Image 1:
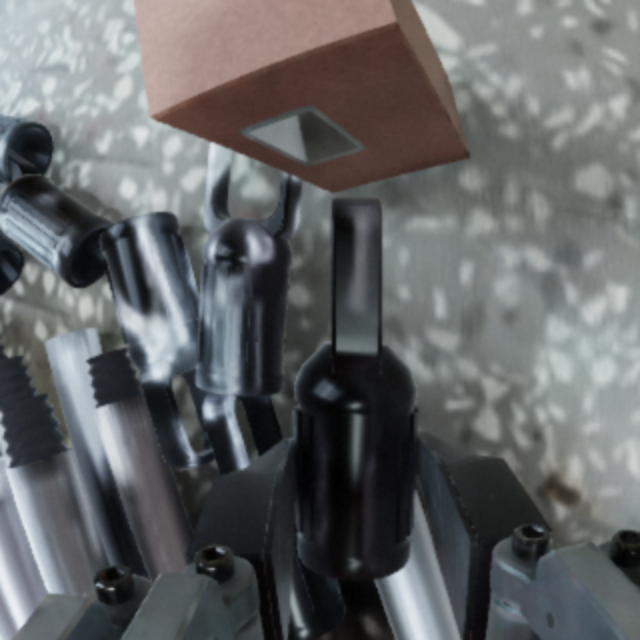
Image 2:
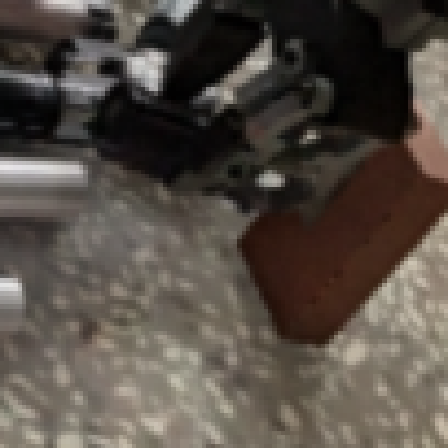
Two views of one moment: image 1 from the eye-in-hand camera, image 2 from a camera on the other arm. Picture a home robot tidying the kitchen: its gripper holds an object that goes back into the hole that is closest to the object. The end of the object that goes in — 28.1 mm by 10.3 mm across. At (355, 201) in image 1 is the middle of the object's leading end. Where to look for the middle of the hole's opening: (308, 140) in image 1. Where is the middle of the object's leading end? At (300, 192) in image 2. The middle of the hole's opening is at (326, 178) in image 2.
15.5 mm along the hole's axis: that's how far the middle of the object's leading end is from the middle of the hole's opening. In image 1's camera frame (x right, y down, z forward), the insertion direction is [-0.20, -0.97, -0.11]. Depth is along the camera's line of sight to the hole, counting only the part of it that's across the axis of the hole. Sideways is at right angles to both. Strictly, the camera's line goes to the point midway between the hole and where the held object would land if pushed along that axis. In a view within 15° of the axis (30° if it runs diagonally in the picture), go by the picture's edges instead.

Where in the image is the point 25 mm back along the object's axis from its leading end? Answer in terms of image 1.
(353, 316)
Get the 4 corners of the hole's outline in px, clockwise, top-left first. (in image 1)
(246, 133), (310, 110), (359, 147), (307, 163)
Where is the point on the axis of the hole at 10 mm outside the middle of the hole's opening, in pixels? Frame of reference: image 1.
(317, 182)
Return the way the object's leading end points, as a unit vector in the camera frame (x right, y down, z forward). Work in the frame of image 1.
[0.02, -0.98, -0.22]
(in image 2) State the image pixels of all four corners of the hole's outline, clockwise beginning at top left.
(341, 133), (359, 164), (311, 222), (295, 192)
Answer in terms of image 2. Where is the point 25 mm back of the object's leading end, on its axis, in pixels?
(247, 169)
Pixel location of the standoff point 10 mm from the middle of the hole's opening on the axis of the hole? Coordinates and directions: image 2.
(308, 173)
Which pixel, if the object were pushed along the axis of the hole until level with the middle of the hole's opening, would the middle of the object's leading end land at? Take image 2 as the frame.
(328, 199)
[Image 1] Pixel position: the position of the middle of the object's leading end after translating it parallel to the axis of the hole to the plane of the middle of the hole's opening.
(341, 136)
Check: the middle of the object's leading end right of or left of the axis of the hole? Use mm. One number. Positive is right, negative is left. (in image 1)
7.1
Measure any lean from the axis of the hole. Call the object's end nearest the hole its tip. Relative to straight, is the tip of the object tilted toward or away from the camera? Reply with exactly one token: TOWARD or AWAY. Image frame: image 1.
TOWARD
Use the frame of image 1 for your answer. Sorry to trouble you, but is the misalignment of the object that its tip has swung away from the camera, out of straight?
No
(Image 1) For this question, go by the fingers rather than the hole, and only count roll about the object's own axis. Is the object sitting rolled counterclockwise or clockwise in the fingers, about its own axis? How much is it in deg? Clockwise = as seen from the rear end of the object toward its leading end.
2° counterclockwise
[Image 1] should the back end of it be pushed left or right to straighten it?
right
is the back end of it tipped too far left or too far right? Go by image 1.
left
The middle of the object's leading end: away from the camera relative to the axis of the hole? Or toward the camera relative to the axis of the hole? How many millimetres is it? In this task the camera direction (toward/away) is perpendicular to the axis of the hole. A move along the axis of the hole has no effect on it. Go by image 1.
1.9 mm away
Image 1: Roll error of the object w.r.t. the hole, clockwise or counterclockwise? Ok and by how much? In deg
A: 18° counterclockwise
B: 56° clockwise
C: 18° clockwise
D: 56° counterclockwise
C
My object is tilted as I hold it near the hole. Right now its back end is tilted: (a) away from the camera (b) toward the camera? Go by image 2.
a
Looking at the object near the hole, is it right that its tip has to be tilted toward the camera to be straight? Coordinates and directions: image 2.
No
